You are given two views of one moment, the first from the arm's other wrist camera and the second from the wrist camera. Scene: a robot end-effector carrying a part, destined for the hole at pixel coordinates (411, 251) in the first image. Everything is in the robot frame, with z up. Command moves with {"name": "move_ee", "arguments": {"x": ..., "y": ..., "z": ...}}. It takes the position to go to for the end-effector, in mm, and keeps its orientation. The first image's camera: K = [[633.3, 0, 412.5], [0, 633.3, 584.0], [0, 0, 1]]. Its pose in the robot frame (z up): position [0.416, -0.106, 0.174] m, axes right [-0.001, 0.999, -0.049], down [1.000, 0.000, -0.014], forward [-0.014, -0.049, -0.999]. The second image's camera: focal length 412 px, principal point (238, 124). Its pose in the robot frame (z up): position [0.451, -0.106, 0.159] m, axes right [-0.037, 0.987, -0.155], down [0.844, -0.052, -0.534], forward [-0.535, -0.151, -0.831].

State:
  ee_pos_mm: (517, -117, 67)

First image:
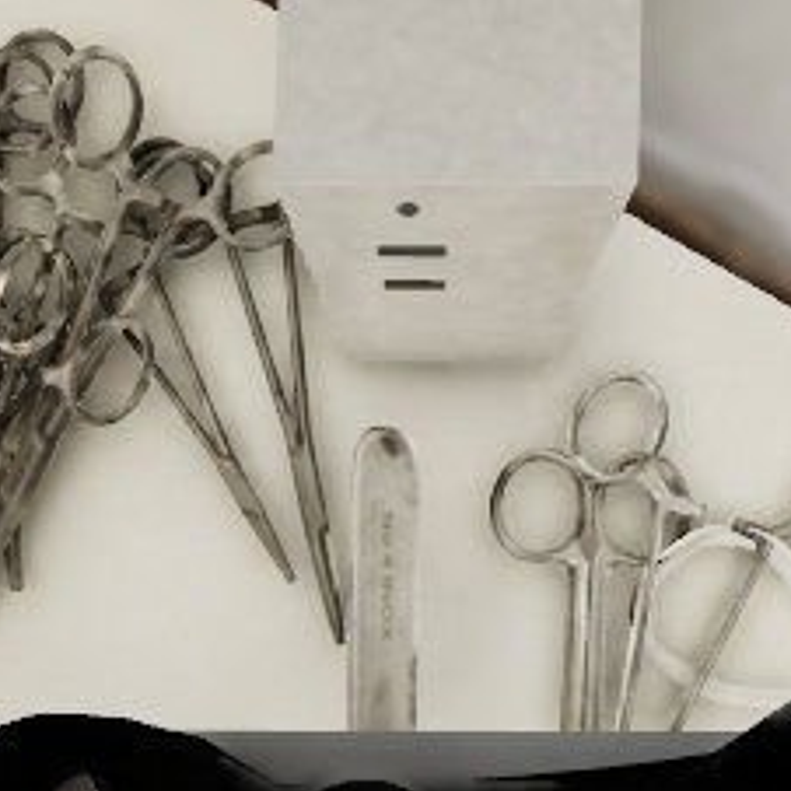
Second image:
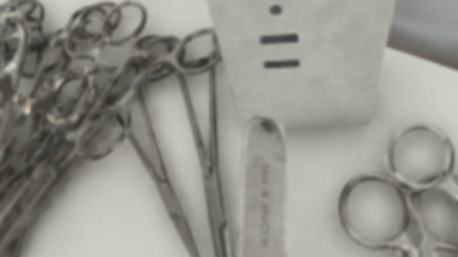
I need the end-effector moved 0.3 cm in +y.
{"name": "move_ee", "arguments": {"x": 517, "y": -114, "z": 67}}
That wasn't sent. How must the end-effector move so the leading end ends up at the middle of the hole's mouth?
{"name": "move_ee", "arguments": {"x": 483, "y": -113, "z": 64}}
